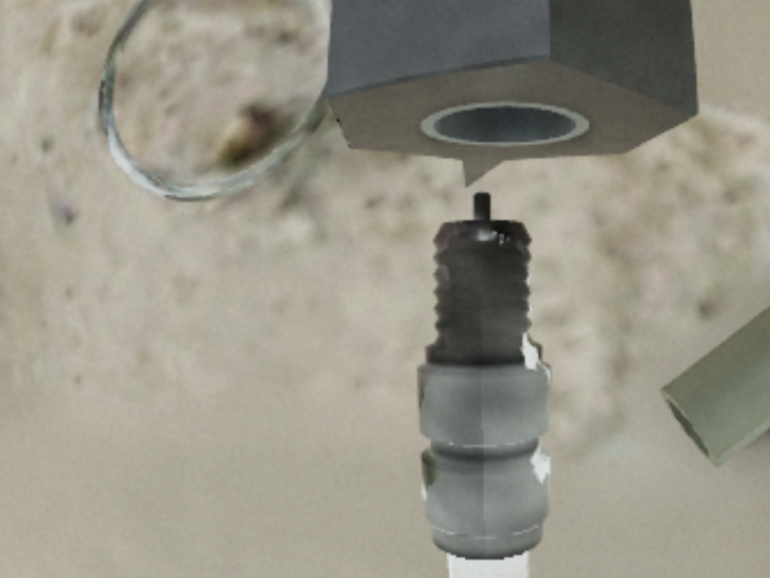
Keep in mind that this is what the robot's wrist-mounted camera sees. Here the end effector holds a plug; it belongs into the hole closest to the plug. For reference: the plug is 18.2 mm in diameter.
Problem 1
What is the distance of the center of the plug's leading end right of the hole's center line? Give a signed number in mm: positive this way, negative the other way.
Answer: -3.3
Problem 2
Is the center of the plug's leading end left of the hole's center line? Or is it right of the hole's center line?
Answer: left
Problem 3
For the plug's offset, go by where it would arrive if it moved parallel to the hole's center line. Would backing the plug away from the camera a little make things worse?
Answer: No
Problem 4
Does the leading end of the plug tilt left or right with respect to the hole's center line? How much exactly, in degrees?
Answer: 0°
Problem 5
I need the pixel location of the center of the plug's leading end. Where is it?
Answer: (481, 190)
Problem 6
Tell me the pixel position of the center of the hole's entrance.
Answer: (504, 126)
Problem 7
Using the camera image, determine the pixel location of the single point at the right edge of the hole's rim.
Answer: (576, 127)
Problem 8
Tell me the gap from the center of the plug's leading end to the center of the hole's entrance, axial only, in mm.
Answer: 12.1
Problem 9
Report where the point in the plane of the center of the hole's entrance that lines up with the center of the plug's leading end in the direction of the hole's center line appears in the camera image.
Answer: (481, 105)
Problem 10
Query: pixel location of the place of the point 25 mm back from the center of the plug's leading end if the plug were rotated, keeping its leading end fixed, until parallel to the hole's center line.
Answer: (483, 375)
